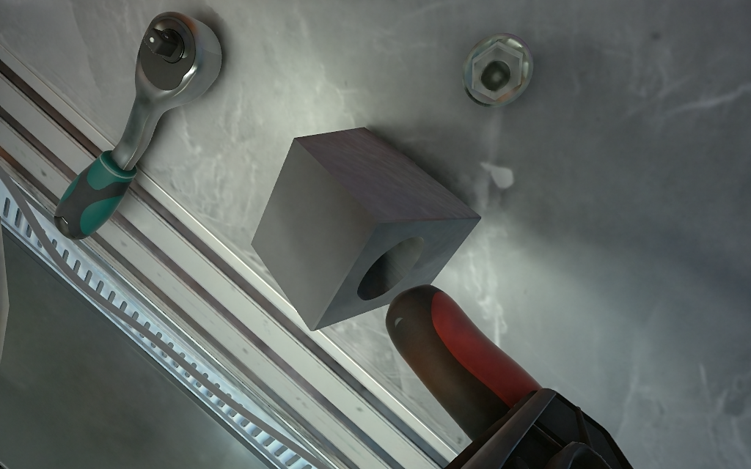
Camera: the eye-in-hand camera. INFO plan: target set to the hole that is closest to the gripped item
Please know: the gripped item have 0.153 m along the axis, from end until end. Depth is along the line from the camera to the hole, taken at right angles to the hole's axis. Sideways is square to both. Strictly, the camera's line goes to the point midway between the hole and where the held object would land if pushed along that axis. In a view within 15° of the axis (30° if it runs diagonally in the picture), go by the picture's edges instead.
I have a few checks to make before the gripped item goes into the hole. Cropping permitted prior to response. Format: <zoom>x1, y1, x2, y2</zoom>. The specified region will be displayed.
<zoom>260, 170, 540, 450</zoom>
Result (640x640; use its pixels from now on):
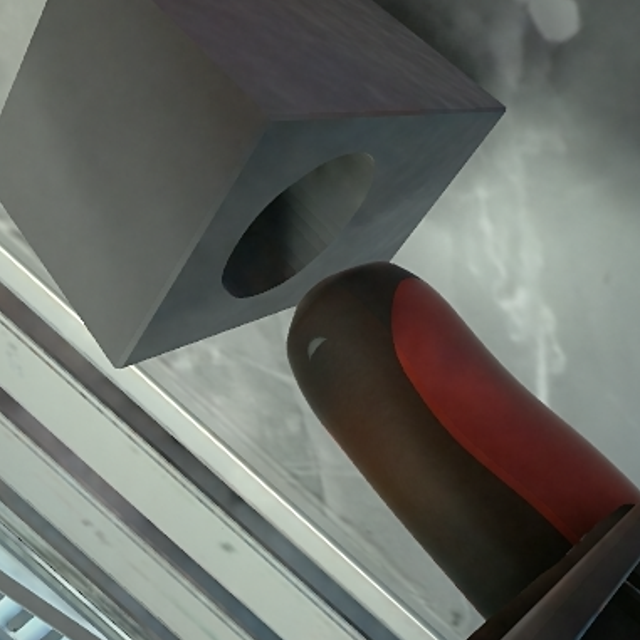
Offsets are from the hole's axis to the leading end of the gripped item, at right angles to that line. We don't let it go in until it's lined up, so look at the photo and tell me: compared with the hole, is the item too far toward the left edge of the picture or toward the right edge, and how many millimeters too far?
Toward the left edge, 3.6 mm
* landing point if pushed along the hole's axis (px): (280, 247)
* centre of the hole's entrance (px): (301, 228)
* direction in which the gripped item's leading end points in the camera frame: [-0.63, -0.65, 0.43]
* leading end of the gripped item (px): (320, 291)
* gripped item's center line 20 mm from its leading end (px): (441, 424)
